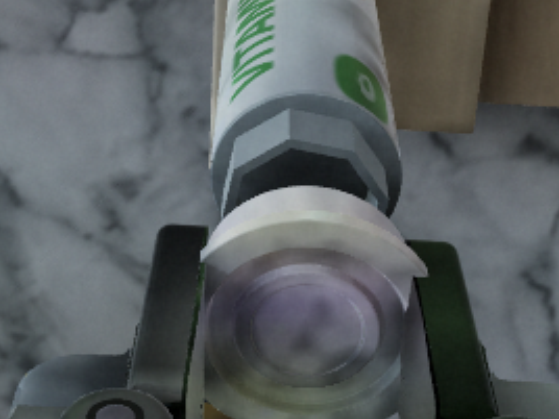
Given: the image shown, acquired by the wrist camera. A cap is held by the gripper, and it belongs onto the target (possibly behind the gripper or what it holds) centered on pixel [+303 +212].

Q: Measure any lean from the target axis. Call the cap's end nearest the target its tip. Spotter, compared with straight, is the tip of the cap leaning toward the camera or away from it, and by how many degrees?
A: Toward the camera, 2°
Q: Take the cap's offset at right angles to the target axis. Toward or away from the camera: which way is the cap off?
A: Away from the camera
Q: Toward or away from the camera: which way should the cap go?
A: Toward the camera
